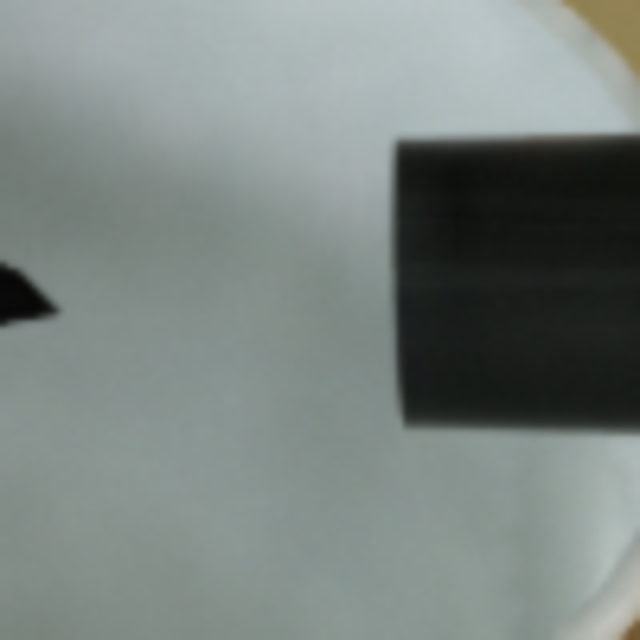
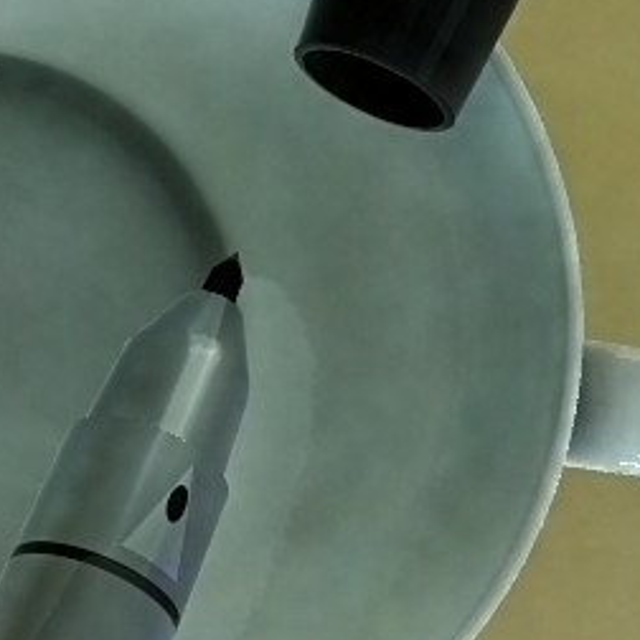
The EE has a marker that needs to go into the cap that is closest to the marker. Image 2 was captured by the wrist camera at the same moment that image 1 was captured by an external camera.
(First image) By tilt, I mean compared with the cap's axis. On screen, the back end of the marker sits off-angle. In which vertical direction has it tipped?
Up
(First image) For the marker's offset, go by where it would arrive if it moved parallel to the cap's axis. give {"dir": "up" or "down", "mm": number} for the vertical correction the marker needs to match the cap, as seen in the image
{"dir": "up", "mm": 1}
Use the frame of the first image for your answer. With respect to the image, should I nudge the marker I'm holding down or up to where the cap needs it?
up
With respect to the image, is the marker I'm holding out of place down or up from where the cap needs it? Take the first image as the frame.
down
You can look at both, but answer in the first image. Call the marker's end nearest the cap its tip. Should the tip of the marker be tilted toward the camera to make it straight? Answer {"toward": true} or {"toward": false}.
{"toward": true}
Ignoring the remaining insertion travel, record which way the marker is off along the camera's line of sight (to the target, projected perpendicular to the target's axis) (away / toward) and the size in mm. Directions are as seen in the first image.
Away, 6 mm
